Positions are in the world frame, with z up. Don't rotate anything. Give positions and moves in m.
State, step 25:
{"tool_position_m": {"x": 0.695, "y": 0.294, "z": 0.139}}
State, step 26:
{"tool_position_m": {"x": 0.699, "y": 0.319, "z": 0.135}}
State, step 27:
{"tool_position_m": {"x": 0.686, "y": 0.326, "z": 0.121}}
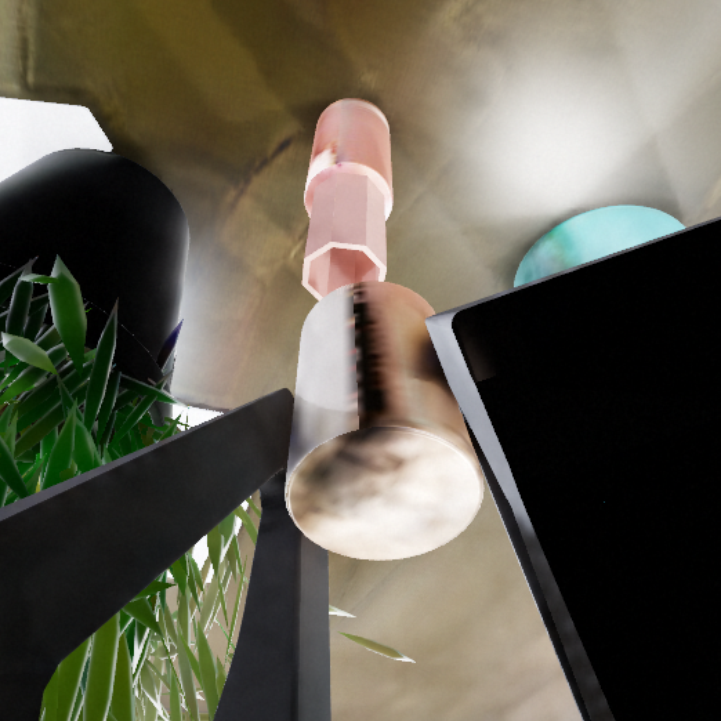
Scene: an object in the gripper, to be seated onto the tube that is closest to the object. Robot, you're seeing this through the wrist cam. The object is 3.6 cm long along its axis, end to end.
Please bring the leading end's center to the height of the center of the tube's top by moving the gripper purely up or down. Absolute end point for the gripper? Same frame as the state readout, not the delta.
{"x": 0.686, "y": 0.326, "z": 0.091}
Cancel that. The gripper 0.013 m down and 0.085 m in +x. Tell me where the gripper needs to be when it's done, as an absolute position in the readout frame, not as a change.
{"x": 0.771, "y": 0.326, "z": 0.108}
